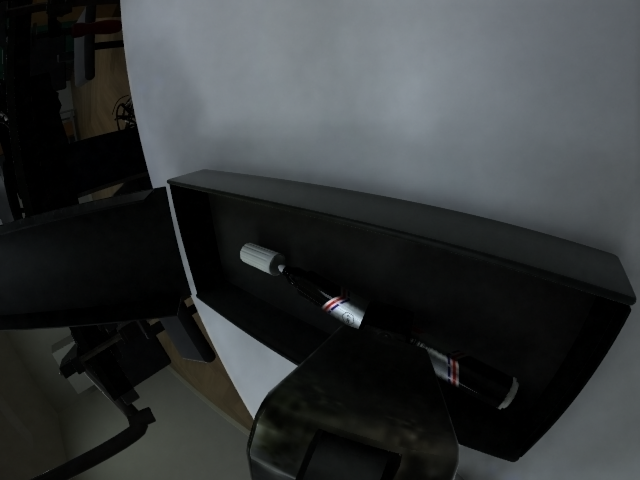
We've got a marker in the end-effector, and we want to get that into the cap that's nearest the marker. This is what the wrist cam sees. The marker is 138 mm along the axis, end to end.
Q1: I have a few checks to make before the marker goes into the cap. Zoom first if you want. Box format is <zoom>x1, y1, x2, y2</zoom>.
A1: <zoom>240, 230, 340, 330</zoom>
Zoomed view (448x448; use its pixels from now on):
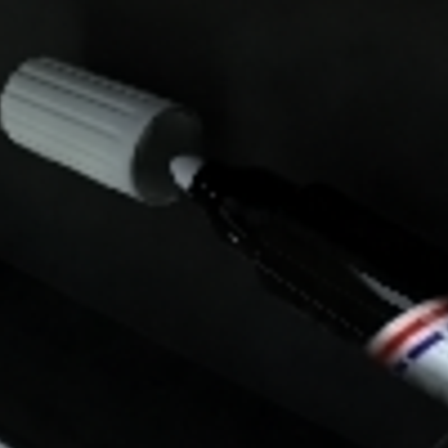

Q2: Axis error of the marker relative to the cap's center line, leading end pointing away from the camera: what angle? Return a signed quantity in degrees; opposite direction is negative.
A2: -4

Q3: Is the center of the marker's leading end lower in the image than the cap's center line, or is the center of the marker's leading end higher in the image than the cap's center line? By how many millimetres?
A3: 0.5 mm lower

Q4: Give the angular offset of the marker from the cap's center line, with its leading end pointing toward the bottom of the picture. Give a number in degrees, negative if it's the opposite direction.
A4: -8

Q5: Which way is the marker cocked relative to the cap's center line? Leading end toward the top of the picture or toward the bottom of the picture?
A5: Up
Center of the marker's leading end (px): (173, 161)
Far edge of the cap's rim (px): (196, 167)
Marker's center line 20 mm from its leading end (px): (290, 232)
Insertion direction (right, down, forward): [-0.79, -0.23, 0.56]
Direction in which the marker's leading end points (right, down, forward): [-0.77, -0.38, 0.51]
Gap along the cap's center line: 2.3 mm
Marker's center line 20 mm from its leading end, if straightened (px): (293, 209)
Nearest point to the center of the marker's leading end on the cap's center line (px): (182, 161)
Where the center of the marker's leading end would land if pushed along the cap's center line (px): (161, 156)
